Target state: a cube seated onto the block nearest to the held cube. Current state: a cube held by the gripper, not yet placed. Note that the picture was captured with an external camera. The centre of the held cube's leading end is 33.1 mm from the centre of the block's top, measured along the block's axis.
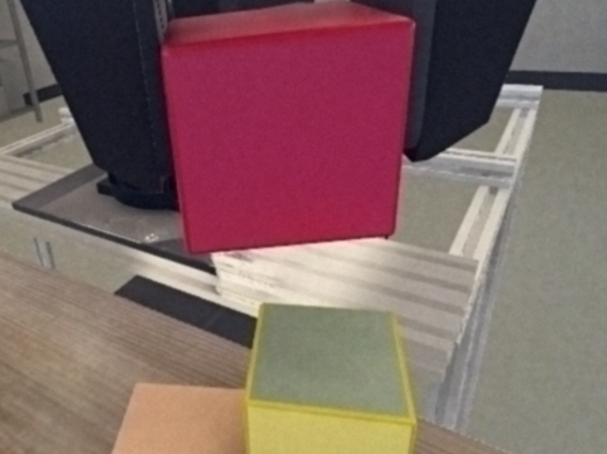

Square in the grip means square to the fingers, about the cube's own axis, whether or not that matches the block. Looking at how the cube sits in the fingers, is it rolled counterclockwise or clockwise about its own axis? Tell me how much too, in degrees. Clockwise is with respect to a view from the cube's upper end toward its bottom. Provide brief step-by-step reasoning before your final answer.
Across its bottom, its midline runs from x=186, y=213 to x=365, y=195
Square in the fingers, that would run from x=186, y=212 to x=365, y=195
So it's rolled about 0°
Answer: 0 deg
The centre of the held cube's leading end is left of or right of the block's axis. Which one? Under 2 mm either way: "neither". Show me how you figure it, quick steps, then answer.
Bottom at x=275, y=204, block at x=325, y=351
Gap along the axis ≈ 33.1 mm
Pushed straight on, it lands at x=278, y=350
Its miss has a component of 47.3 px left
Scale that way ≈ 5.15 px/mm
Offset = 47.3 / 5.15 = 9.2 mm
Answer: left
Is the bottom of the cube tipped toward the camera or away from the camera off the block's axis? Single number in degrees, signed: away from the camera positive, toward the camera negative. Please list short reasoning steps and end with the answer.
If it were straight, the cube would be seen about 63° from end-on
It's seen about 63° from end-on
Its upper end leans 63 - 63 = 0°
Answer: 0
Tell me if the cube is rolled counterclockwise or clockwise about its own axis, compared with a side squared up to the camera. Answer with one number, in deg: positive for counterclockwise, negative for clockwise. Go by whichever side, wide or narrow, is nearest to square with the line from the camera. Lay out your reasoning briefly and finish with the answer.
Across its bottom, its midline runs from x=186, y=213 to x=365, y=195
Square to the camera, that would run from x=187, y=207 to x=368, y=201
So it's rolled about 8° counterclockwise
Answer: 8
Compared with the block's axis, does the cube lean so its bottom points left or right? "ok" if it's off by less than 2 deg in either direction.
ok
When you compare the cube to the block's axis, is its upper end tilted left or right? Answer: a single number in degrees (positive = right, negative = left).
0
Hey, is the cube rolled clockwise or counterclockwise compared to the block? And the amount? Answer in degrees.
counterclockwise, 14 deg
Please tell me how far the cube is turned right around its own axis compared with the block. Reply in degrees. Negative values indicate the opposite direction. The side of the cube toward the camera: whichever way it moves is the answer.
14
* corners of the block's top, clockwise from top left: x=259, y=299, x=396, y=308, x=419, y=423, x=241, y=402
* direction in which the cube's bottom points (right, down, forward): [0.11, 0.88, 0.45]
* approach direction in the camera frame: [0.10, 0.89, 0.45]
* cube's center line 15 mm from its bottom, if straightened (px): x=272, y=119
